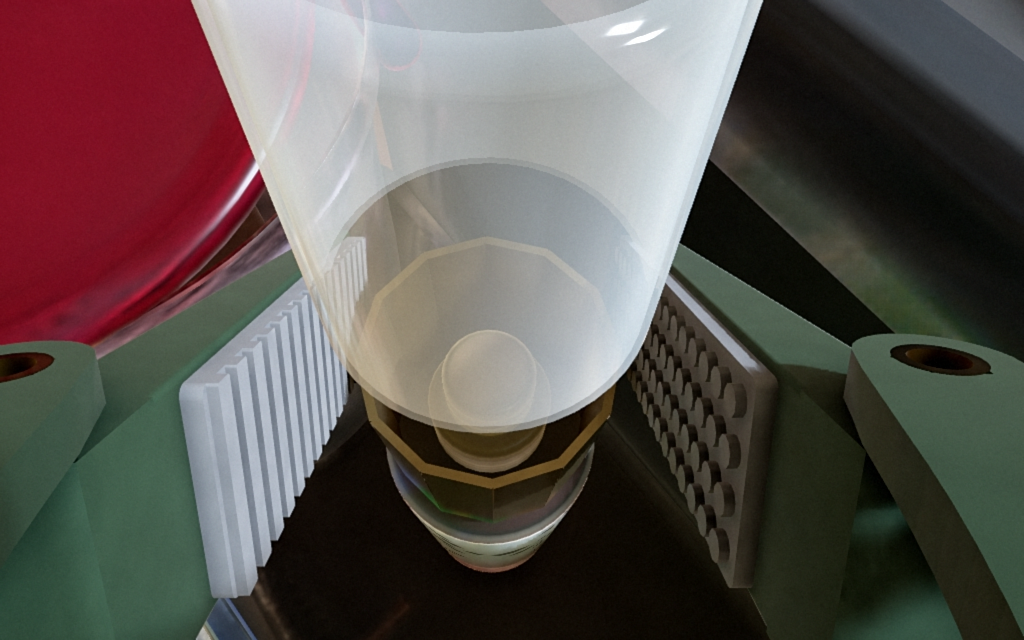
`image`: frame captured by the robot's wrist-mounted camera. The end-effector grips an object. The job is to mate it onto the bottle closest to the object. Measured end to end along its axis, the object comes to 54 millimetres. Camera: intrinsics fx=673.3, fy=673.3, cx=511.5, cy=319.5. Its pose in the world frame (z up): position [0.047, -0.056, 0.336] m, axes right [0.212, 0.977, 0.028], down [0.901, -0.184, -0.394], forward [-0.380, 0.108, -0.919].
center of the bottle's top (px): [489, 353]
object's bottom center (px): [488, 278]
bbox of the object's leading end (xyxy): [320, 159, 653, 433]
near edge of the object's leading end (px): [489, 434]
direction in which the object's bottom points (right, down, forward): [-0.02, 0.52, 0.85]
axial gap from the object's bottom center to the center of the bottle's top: 1.1 cm
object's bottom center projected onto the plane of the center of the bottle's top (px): [488, 310]
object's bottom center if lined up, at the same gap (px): [488, 325]
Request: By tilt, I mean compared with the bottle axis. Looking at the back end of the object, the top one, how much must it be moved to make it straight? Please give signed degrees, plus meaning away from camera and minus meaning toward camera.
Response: -8°
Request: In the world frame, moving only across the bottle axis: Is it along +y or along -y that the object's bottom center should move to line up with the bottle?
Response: -y
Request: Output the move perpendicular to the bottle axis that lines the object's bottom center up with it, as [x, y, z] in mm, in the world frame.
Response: [7.2, -1.3, 0.0]
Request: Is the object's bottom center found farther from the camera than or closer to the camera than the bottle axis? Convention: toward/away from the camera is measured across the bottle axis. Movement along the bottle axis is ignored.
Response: farther
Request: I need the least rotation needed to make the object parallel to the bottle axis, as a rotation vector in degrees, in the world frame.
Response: [1, 8, 0]
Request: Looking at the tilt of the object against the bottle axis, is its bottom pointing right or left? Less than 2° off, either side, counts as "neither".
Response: neither
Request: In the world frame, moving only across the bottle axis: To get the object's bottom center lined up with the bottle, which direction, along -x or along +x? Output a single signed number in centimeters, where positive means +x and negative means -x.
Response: 0.7
